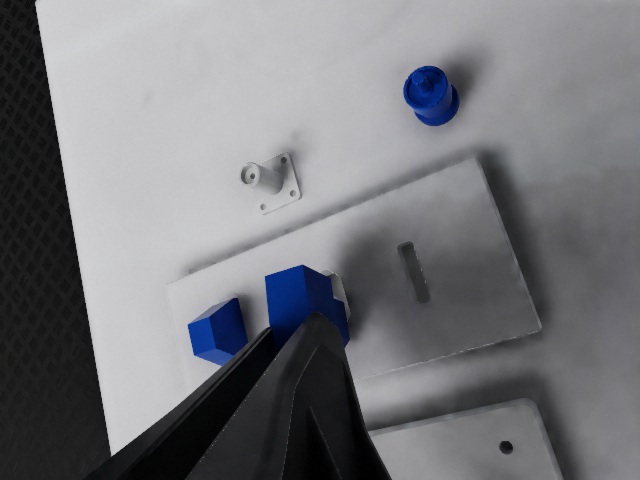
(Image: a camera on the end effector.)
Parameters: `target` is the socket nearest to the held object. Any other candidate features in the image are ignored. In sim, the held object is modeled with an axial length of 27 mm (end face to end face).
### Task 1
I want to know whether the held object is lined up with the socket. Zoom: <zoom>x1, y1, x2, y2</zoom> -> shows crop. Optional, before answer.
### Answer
<zoom>210, 240, 430, 460</zoom>
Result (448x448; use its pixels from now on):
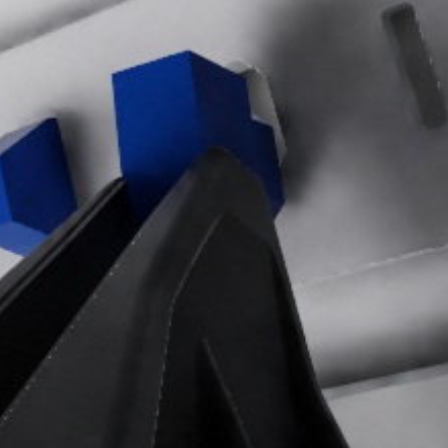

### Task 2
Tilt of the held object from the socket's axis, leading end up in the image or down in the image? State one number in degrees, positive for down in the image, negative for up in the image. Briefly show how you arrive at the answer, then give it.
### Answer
Leading end at (253, 171)
20 mm back along its center line: (185, 149)
If it were straight, that would be at (188, 179)
The difference has a component of 30.3 px up in the image
At about 7.85 px/mm, that's 30.3 / 7.85 = 3.9 mm
Its rear end leans asin(3.9 / 20) = 11° that way, so its leading end points down in the image
Answer: 11

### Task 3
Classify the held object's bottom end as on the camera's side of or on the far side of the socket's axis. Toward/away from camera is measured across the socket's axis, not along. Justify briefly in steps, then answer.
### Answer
Leading end at (253, 171), socket at (245, 122)
Gap along the axis ≈ 2.4 mm
Pushed straight in, it lands at (259, 170)
Its miss has a component of 9.9 px towards the camera
Scale that way ≈ 6.11 px/mm
Offset = 9.9 / 6.11 = 1.6 mm
Answer: camera's side

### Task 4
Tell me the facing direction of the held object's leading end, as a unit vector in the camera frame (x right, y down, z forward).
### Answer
[0.46, 0.28, 0.84]

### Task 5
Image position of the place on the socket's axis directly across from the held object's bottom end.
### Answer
(239, 122)
